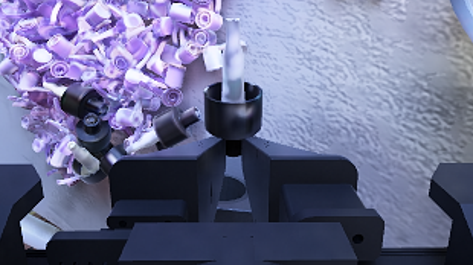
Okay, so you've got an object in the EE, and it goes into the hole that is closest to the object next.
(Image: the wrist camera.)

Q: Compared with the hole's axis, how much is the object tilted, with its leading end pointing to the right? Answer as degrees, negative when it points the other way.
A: 6
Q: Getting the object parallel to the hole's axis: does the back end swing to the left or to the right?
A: right
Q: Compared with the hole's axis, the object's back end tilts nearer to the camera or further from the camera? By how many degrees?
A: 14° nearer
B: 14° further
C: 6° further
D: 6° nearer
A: A
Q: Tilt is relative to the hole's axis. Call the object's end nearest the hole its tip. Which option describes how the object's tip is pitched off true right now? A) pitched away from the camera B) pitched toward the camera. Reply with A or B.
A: A
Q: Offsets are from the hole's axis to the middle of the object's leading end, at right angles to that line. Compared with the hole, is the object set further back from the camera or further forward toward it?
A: Further forward
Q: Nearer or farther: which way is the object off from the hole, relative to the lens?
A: Nearer
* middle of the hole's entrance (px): (220, 186)
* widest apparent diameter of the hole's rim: 51 px
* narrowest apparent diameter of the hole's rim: 26 px
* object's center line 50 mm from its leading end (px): (233, 63)
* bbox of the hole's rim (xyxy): [195, 175, 246, 200]
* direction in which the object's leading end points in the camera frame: [0.00, 0.96, 0.29]
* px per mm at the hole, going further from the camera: 0.8
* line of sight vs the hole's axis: 63°
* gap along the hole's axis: 30 mm
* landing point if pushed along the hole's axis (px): (227, 202)
